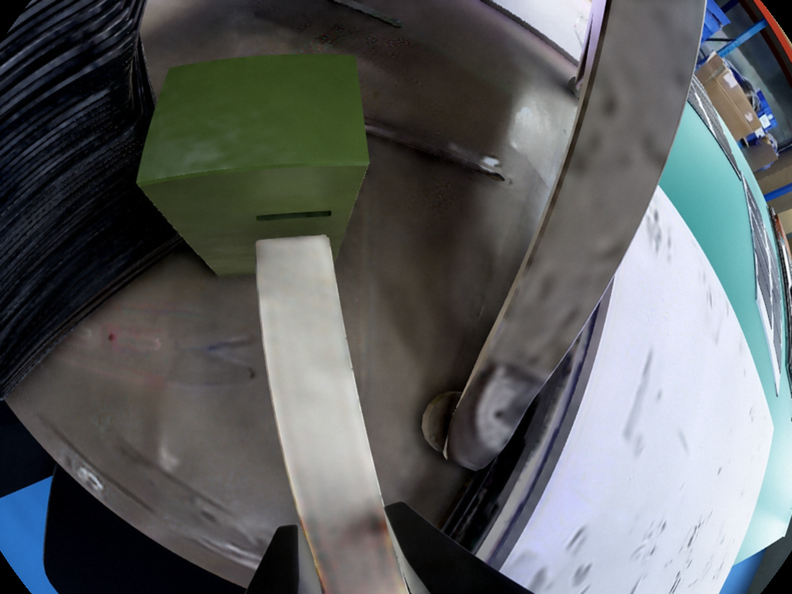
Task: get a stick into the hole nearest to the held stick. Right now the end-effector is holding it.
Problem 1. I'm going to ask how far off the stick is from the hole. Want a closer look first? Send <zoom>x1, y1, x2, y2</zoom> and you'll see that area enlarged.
<zoom>100, 150, 540, 590</zoom>
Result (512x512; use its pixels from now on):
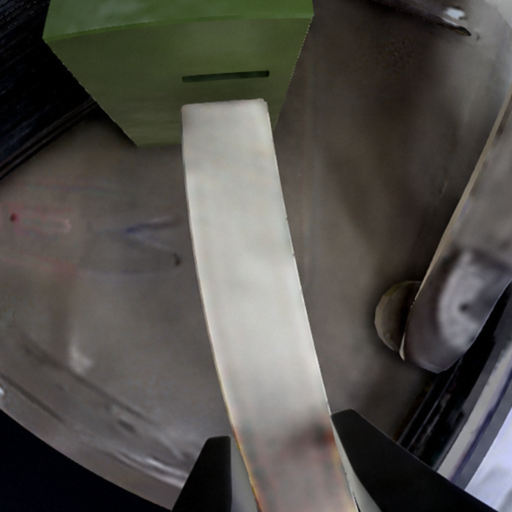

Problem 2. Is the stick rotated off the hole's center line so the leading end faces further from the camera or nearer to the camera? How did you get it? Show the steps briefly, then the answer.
If it were straight, the stick would be seen about 69° from end-on
It's seen about 61° from end-on
Its rear end leans 69 - 61 = 8° nearer to the camera, so its leading end points further from the camera
Final answer: Further

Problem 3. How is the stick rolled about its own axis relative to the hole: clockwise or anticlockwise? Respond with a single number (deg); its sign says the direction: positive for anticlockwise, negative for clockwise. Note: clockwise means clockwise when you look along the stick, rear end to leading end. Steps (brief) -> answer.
Across its leading end, its midline runs from (179, 106) to (265, 100)
Matched to the hole, that would run from (180, 108) to (266, 98)
So it's rolled about 5° clockwise
Final answer: -5

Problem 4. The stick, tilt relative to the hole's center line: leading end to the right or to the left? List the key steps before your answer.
Leading end at (223, 103)
50 mm back along its center line: (266, 360)
If it were straight, that would be at (253, 353)
The difference has a component of 10.9 px to the right
At about 5.36 px/mm, that's 10.9 / 5.36 = 2.0 mm
Its rear end leans asin(2.0 / 50) = 2° that way, so its leading end points to the left
Final answer: Left

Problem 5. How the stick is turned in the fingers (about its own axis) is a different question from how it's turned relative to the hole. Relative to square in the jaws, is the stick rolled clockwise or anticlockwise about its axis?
Clockwise

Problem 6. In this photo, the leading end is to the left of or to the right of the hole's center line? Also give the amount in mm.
0.8 mm left

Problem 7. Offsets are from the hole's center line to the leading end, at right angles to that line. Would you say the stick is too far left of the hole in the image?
Yes
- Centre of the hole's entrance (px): (225, 76)
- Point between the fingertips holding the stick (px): (282, 442)
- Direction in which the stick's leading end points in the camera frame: [-0.22, -0.94, 0.27]
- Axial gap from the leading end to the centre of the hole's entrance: 6.0 mm
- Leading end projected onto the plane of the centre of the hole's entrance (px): (221, 76)
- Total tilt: 8°
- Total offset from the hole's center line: 0.8 mm
